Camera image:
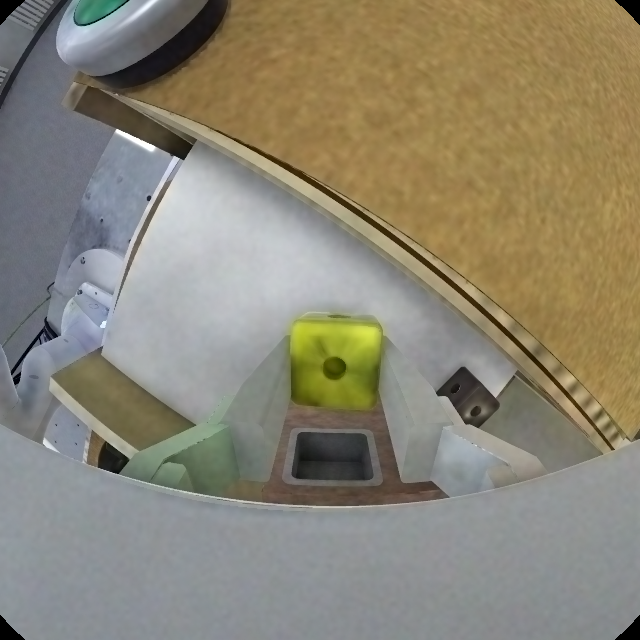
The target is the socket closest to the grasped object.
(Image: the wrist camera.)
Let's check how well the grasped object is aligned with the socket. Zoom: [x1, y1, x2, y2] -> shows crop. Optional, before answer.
[230, 300, 480, 550]
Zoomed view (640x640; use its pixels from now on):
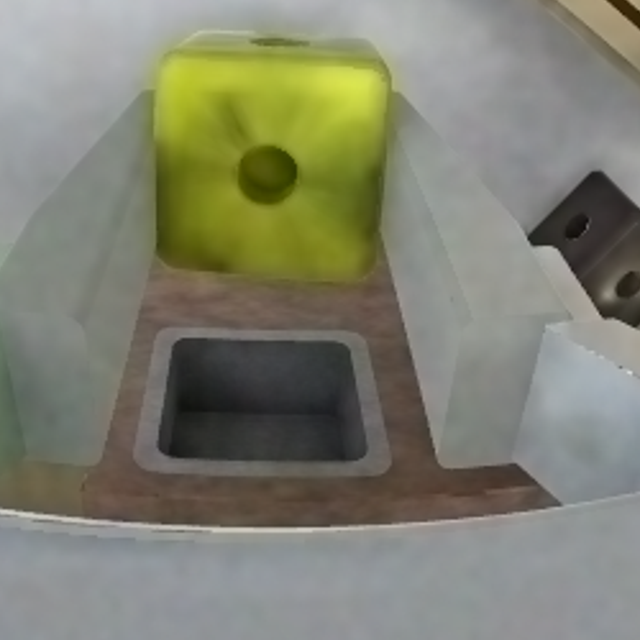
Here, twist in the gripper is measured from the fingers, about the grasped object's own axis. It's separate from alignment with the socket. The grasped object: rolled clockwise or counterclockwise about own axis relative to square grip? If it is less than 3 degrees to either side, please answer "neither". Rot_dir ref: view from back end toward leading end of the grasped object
clockwise
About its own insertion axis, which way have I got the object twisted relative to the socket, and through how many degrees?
Clockwise, through 5 degrees.
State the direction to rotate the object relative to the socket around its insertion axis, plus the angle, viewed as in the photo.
counterclockwise, 5°
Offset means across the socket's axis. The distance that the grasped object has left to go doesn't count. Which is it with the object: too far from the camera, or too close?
Too far from the camera, 3 mm.
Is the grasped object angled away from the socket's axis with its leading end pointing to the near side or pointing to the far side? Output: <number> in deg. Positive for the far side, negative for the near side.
-6
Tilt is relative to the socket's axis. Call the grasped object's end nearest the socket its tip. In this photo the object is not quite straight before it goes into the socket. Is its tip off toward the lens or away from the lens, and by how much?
Toward the lens, 6°
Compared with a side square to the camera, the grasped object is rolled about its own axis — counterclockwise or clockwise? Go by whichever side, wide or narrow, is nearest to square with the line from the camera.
clockwise
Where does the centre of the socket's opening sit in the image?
[262, 395]
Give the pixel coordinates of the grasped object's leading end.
[269, 242]
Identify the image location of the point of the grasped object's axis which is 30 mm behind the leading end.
[278, 72]
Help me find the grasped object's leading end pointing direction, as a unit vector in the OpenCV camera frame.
[-0.04, 0.99, 0.14]
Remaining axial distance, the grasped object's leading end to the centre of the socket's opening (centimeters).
3.2 cm
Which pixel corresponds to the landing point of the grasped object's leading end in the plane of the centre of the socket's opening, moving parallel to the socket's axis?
[261, 385]
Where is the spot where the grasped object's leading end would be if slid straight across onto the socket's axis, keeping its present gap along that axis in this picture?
[270, 251]
